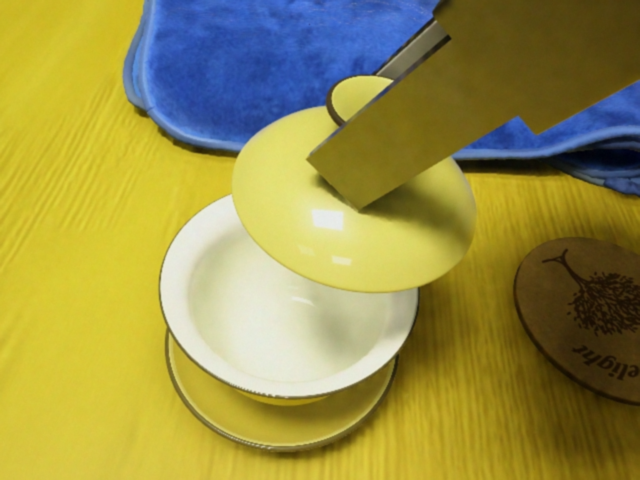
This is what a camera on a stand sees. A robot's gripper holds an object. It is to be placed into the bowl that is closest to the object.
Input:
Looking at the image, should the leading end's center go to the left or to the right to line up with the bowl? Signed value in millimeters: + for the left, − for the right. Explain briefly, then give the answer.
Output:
Leading end at (355, 190), bowl at (292, 273)
Gap along the axis ≈ 36.7 mm
Pushed straight in, it lands at (341, 262)
Its miss has a component of 46.0 px to the right
Scale that way ≈ 2.8 px/mm
Offset = 46.0 / 2.8 = 16.4 mm
Answer: 16.4
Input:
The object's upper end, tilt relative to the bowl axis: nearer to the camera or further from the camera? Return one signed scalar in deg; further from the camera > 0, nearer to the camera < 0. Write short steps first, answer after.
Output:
If it were straight, the object would be seen about 46° from end-on
It's seen about 46° from end-on
Its upper end leans 46 - 46 = 0°
Answer: 0
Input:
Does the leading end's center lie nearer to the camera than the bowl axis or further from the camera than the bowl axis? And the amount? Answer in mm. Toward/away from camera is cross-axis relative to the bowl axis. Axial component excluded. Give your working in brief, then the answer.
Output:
Leading end at (355, 190), bowl at (292, 273)
Gap along the axis ≈ 36.7 mm
Pushed straight in, it lands at (341, 262)
Its miss has a component of 17.8 px further from the camera
Scale that way ≈ 2.25 px/mm
Offset = 17.8 / 2.25 = 7.9 mm
Answer: further, 7.9 mm
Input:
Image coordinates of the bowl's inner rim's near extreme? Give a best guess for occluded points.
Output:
(271, 390)
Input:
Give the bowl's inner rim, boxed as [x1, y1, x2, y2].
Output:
[167, 187, 412, 391]
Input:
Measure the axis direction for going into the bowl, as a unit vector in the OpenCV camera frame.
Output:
[-0.09, 0.64, 0.77]
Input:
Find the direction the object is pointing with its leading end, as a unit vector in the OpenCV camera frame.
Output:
[-0.15, 0.63, 0.77]
